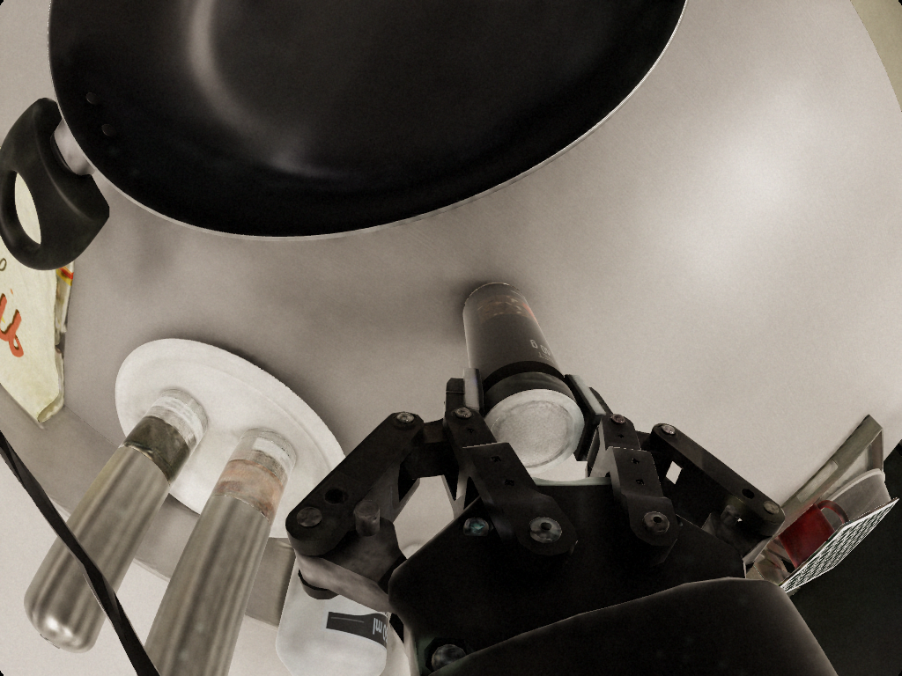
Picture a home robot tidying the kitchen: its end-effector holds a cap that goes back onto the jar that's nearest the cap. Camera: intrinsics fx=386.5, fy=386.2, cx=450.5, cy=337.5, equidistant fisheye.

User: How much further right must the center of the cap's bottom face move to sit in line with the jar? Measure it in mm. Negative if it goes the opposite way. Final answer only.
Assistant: 0.1
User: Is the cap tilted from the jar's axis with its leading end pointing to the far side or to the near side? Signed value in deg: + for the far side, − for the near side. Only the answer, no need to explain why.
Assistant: 3.7
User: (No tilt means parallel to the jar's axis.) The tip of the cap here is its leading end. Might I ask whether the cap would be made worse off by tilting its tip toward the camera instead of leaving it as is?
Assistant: No
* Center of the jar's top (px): x=522, y=402
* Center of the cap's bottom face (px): x=526, y=416
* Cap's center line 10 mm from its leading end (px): x=530, y=432
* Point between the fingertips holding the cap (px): x=517, y=389
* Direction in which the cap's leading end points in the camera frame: [-0.01, -0.41, 0.91]
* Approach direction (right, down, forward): [-0.02, -0.47, 0.88]
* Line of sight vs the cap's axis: 37.9 degrees
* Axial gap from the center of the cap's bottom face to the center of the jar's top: 9.4 mm
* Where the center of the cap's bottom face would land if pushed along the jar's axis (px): x=522, y=402
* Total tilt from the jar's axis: 3.7 degrees
